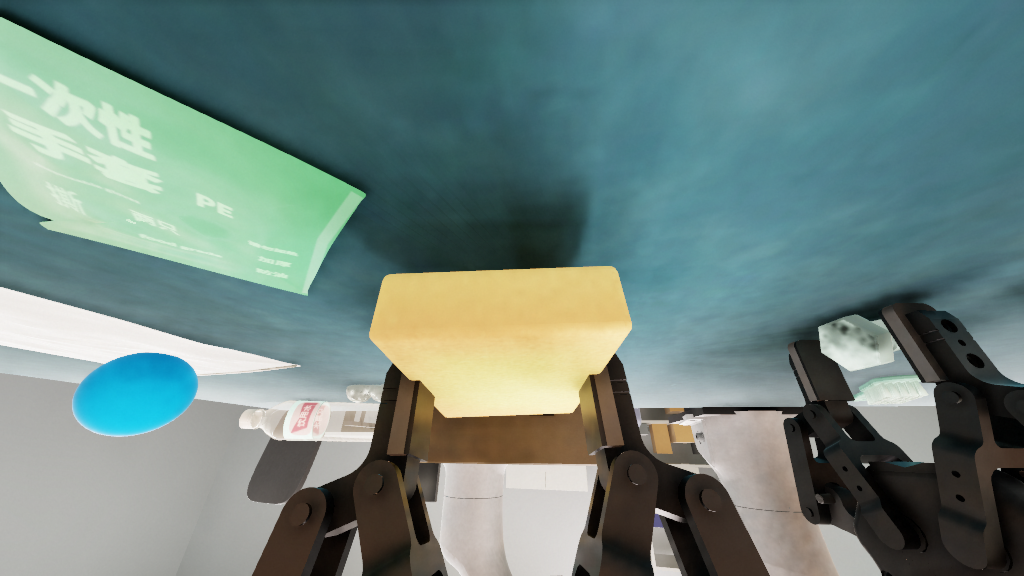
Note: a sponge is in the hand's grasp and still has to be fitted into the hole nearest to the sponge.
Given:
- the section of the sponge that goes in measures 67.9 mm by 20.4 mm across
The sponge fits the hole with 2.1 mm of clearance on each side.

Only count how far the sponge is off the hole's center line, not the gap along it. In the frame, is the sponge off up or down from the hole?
down

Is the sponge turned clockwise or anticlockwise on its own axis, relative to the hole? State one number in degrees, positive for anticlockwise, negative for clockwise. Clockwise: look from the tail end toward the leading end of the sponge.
3

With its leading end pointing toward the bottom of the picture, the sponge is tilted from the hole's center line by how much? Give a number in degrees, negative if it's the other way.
5

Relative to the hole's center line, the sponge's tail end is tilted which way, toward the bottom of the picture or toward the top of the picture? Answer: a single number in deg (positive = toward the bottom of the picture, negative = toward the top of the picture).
-5

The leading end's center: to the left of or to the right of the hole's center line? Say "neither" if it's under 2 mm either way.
Right
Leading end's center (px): [508, 395]
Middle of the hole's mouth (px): [500, 394]
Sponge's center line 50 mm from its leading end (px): [503, 363]
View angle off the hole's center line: 10 deg
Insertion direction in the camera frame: [0.03, 0.47, 0.88]
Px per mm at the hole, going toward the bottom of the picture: 1.7

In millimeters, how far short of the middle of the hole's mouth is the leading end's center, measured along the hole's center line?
Can't tell exactly from nearly end-on: probably 22 to 43 mm. A look from the side would settle it.
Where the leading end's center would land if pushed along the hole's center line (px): [510, 403]
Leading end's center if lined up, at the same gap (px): [497, 385]
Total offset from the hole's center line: 8.4 mm
